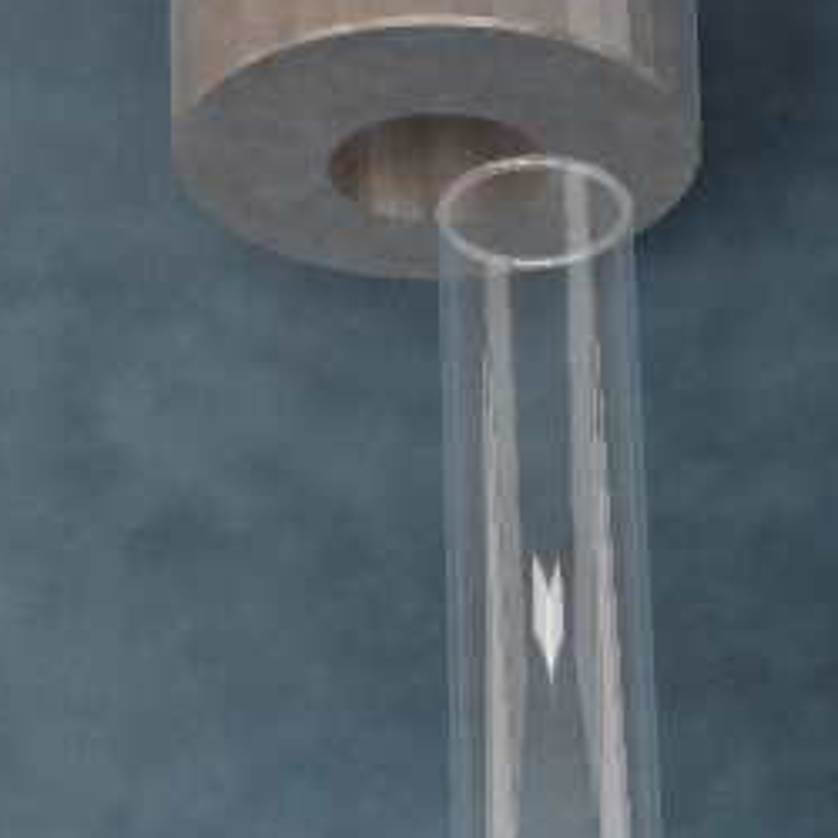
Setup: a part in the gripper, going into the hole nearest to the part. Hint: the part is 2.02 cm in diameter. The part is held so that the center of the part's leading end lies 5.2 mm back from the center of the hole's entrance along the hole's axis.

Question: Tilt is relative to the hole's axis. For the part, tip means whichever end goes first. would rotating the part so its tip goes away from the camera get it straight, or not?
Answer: no

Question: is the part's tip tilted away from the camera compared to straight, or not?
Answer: yes

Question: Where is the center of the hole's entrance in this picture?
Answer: x=439, y=171

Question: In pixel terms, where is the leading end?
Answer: x=534, y=209

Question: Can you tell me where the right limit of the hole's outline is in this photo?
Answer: x=550, y=169

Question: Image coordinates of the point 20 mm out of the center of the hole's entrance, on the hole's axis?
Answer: x=444, y=356

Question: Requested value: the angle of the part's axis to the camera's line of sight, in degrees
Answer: 59 degrees

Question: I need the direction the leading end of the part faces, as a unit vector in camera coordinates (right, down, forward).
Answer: [-0.03, -0.98, 0.19]

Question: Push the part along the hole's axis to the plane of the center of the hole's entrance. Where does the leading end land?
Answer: x=533, y=161
